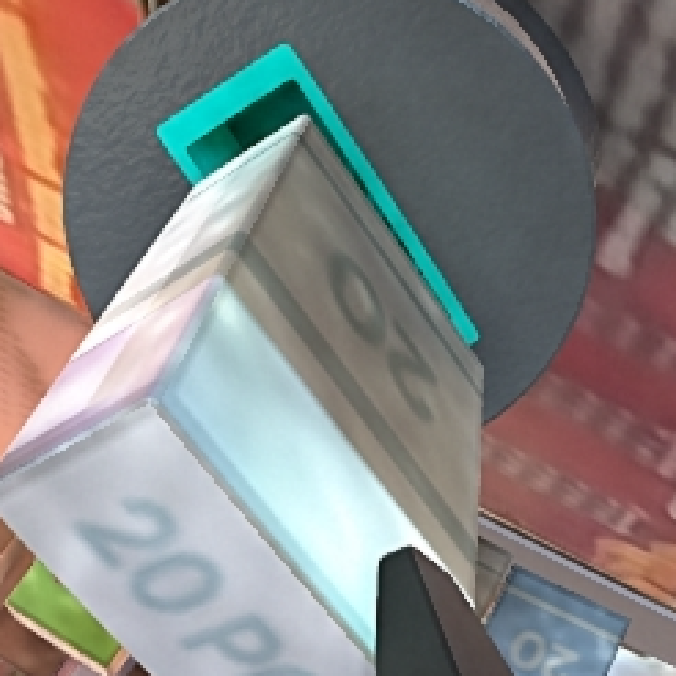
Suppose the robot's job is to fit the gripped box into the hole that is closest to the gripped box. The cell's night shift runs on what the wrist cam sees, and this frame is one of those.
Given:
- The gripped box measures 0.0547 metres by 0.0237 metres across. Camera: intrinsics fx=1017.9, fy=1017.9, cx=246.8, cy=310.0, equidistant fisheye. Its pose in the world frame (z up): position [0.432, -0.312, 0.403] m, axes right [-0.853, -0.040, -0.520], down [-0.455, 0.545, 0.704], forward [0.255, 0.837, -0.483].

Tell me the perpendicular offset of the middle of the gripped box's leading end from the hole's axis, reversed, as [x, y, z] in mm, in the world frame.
[6.1, 2.2, 3.2]
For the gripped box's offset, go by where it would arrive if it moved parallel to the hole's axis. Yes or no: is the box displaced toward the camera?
Yes
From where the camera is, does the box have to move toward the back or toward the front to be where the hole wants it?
back
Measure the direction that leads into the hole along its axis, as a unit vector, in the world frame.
[0.24, 0.52, -0.82]
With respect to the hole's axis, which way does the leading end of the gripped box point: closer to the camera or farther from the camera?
closer
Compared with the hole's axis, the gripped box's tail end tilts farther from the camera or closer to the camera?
farther
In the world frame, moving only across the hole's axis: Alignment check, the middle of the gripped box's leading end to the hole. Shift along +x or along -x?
+x
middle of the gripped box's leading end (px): (342,278)
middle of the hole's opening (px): (320,234)
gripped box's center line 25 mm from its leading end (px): (321,351)
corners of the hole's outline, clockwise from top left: (183,148), (292,76), (453,320), (344,377)
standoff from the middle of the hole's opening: 24.4 mm
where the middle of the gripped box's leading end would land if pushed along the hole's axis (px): (357,230)
